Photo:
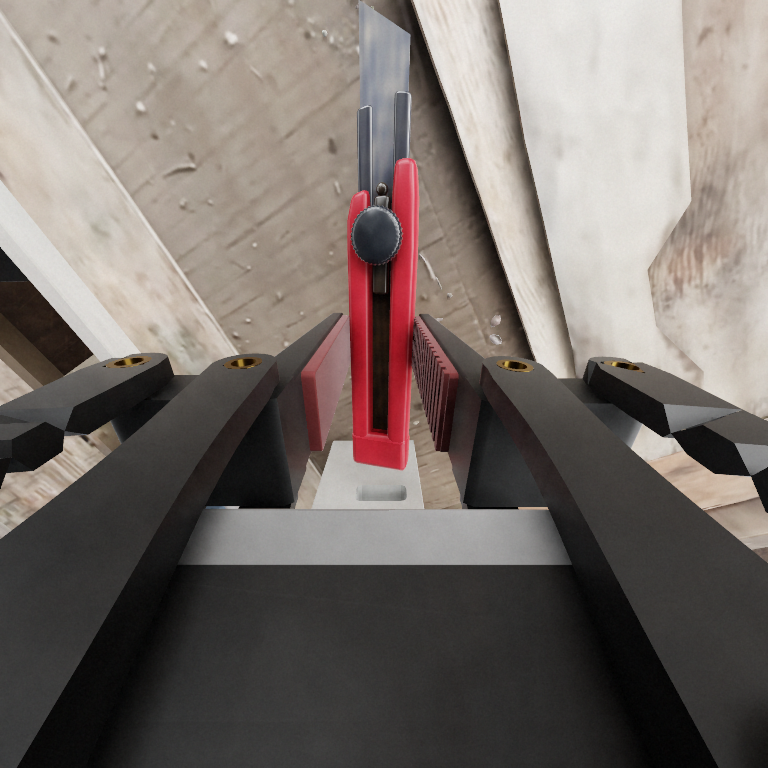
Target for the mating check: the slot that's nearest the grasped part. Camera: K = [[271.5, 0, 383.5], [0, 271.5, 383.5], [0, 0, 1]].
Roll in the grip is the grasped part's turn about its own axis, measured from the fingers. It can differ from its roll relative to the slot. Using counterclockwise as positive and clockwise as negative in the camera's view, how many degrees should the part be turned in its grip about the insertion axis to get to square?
+16°

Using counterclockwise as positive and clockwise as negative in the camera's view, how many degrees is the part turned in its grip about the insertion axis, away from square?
-16°

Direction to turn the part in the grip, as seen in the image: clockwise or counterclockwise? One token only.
counterclockwise

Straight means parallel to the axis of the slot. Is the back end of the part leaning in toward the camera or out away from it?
away

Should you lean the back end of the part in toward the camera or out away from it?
toward

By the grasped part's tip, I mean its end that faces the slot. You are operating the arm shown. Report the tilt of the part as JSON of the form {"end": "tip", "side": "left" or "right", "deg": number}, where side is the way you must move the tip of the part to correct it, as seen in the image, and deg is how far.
{"end": "tip", "side": "right", "deg": 2}

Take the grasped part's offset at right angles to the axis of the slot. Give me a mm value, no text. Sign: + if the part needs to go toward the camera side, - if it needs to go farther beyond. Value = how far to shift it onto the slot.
-4.8

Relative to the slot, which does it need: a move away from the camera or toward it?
away

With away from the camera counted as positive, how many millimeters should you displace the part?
4.8 mm

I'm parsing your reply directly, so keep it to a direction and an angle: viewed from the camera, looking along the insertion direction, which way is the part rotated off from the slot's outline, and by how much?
clockwise 15°

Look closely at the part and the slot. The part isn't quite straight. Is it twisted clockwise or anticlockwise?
clockwise
